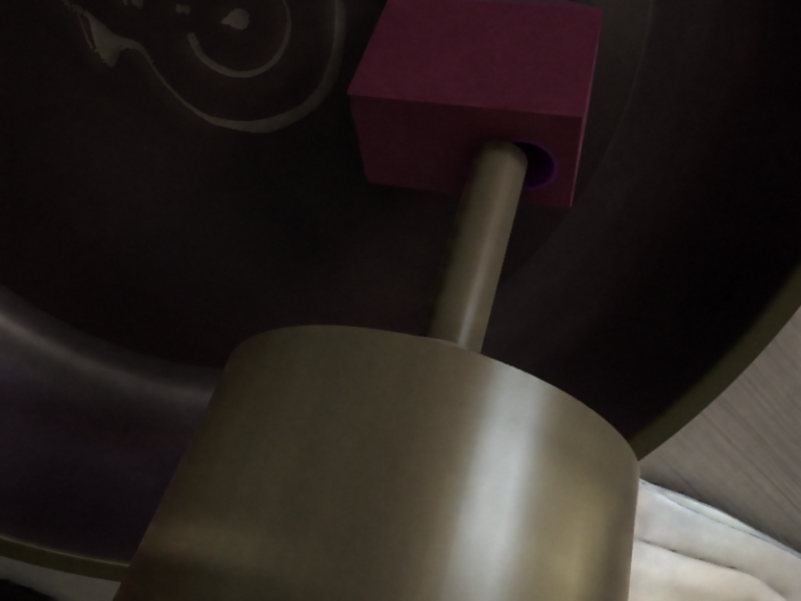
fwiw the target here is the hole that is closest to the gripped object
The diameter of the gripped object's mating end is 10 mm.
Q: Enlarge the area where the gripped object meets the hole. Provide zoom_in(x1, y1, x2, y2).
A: zoom_in(350, 40, 630, 320)
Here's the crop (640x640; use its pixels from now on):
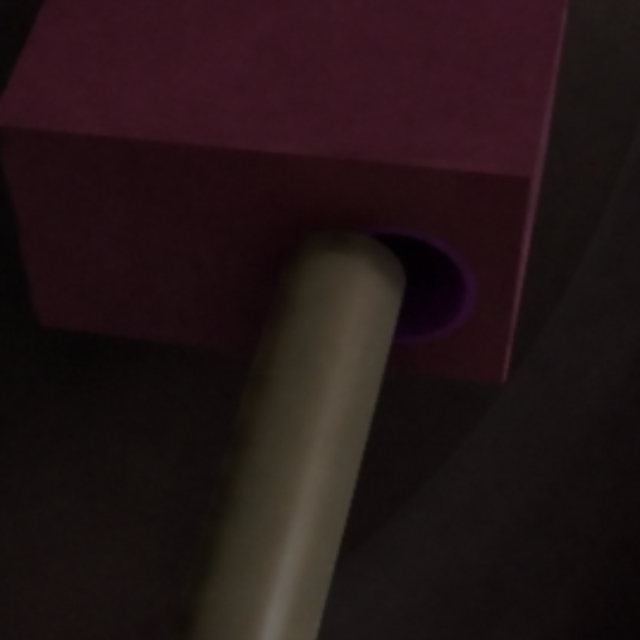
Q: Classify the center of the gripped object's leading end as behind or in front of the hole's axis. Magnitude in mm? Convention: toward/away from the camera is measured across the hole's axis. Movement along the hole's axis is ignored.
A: In front, 0.5 mm
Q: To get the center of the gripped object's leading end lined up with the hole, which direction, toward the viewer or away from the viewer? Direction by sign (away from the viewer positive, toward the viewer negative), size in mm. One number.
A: 0.5
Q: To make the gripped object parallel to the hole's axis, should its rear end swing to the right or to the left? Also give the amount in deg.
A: Right, 0.9°
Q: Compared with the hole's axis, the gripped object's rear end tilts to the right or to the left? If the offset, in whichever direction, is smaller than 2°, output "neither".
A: neither
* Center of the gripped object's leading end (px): (344, 274)
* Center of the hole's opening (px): (393, 287)
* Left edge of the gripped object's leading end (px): (284, 261)
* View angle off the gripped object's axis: 46.8°
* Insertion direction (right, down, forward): [0.26, -0.82, 0.51]
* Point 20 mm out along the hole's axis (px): (348, 477)
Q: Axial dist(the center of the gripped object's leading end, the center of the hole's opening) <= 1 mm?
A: Yes
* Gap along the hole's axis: 0.3 mm
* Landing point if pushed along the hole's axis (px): (345, 271)
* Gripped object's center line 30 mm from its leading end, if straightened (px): (267, 572)
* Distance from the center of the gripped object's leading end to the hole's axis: 4.1 mm
